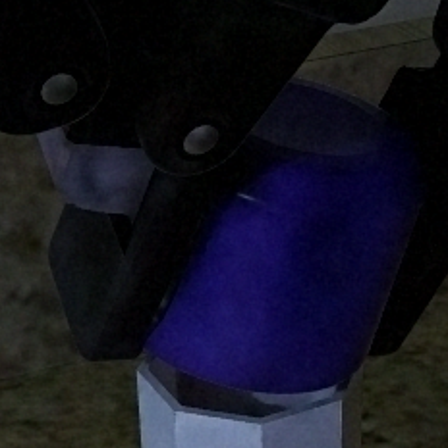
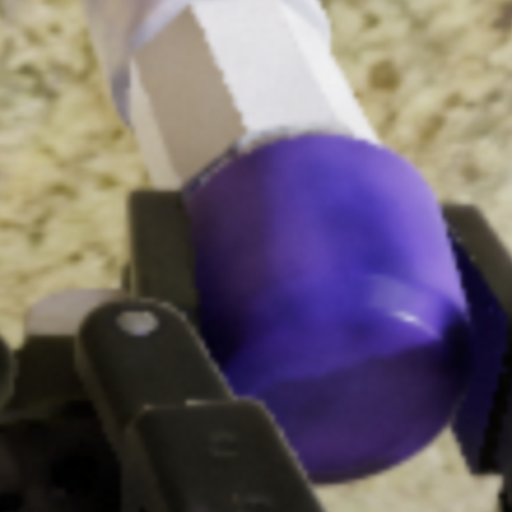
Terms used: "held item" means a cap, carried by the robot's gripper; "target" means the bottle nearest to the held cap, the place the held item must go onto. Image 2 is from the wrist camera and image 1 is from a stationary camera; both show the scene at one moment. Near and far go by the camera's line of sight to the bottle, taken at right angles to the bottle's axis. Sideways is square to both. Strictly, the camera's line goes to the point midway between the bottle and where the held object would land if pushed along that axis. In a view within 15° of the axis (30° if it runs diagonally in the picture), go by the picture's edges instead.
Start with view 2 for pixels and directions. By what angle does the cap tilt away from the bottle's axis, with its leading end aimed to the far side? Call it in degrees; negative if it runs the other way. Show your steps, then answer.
If it were straight, the cap would be seen about 53° from end-on
It's seen about 43° from end-on
Its back end leans 53 - 43 = 10° to the near side, so its leading end points to the far side
Answer: 10
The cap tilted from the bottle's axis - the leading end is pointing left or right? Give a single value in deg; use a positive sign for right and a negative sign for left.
9
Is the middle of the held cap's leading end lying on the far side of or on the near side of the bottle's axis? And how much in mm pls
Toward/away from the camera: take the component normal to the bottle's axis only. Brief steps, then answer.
View 2: leading end at [306, 234], bottle at [280, 201]
View 1: leading end at [237, 324], bottle at [248, 362]
Let g be the gap along the axis, d the offset away from view 2's camera, and s the offset to the right in view 2
s ≈ 1.5 mm
In view 2 it looks 5.5 mm out along the axis: 0.78 g + 0.62 d = 5.5
In view 1 it looks -1.5 mm across the axis (right is positive): -0.76 d - 0.65 s = -1.5
Solving: g = 6.5 mm, d = 0.7 mm
Answer: 0.7 mm to the far side
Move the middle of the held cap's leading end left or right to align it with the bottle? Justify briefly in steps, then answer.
Leading end at [306, 234], bottle at [280, 201]
Gap along the axis ≈ 6.4 mm
Pushed straight on, it lands at [291, 200]
Its miss has a component of 10.6 px right
Scale that way ≈ 7.27 px/mm
Offset = 10.6 / 7.27 = 1.5 mm
Answer: Left
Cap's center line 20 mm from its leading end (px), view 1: [272, 195]
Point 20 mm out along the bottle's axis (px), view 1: [246, 233]
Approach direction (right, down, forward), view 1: [0.06, 0.86, 0.51]
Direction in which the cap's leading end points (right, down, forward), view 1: [-0.19, 0.84, 0.51]
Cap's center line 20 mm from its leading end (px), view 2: [325, 343]
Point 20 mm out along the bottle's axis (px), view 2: [328, 314]
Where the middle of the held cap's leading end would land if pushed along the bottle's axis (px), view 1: [238, 364]
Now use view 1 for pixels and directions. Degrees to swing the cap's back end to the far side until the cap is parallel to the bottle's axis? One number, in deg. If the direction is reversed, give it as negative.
0
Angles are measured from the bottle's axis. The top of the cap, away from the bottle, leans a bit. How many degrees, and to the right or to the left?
14° to the right
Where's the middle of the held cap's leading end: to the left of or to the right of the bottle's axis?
Left
